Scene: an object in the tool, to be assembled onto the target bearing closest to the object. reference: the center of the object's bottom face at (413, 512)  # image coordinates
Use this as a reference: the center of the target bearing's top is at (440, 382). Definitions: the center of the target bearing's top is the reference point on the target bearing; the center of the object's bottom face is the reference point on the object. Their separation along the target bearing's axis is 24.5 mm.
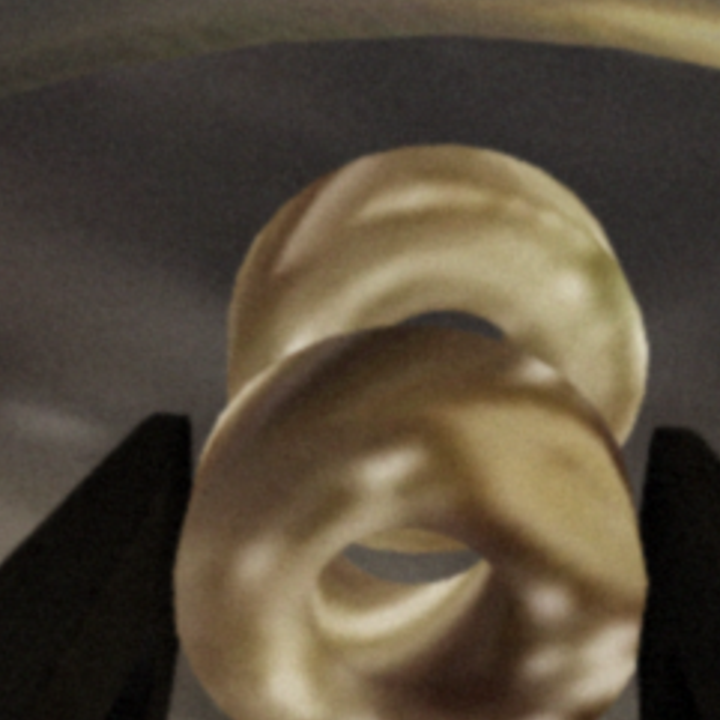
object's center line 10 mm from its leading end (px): (409, 609)
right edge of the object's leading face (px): (632, 489)
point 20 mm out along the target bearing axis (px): (470, 529)
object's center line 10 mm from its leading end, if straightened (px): (428, 608)
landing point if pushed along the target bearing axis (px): (385, 332)
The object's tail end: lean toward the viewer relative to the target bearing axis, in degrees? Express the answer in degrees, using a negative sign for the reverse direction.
1
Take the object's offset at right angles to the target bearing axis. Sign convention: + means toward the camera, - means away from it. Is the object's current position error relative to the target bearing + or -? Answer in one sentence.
The error is +.
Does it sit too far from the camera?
No.
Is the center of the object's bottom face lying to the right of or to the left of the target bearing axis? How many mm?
4.2 mm left
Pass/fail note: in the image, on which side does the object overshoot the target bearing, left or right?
Left
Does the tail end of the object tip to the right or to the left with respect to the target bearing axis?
left
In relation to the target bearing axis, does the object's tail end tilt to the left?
yes
